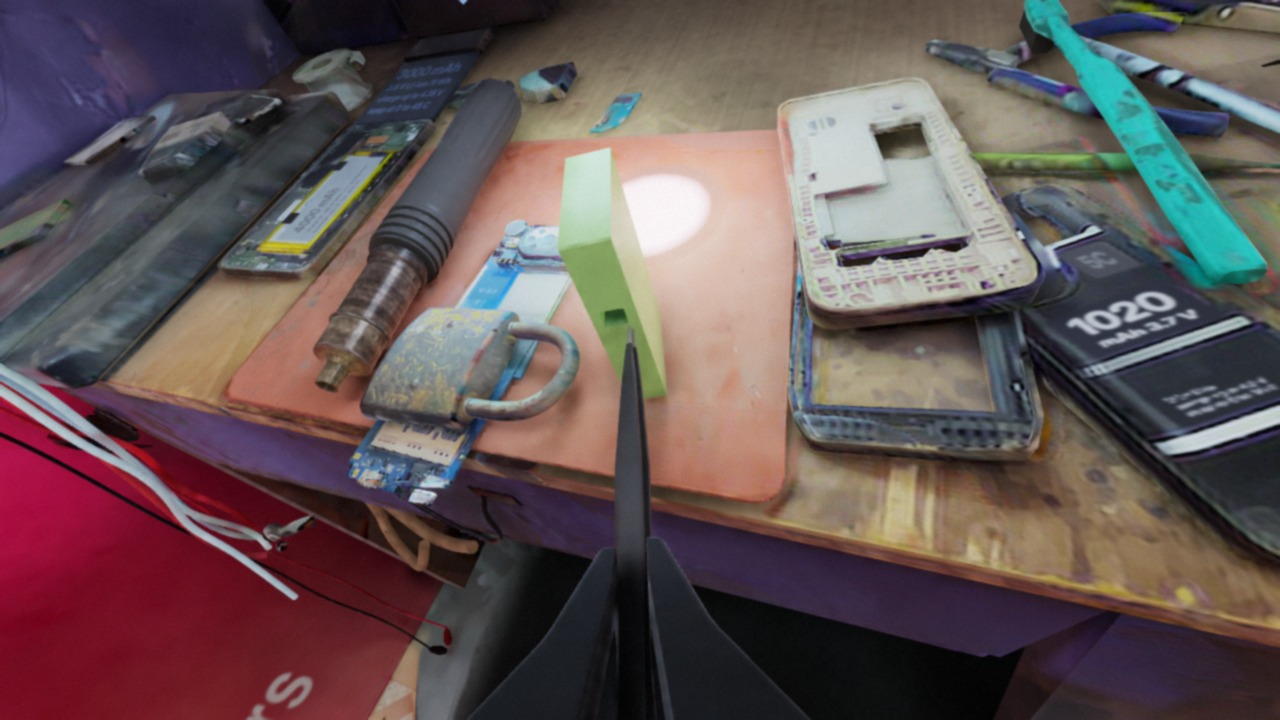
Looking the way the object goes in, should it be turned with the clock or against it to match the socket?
With it

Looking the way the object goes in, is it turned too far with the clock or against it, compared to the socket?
Against it

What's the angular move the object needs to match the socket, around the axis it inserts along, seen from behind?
19 degrees clockwise

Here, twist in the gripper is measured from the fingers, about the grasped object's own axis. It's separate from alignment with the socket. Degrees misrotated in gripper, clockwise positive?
-31°

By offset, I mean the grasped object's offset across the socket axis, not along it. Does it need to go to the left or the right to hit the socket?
left

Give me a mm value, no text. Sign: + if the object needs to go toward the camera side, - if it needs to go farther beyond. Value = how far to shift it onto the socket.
2.7

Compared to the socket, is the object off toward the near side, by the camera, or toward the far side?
Toward the far side, 2.7 mm.

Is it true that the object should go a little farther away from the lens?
No
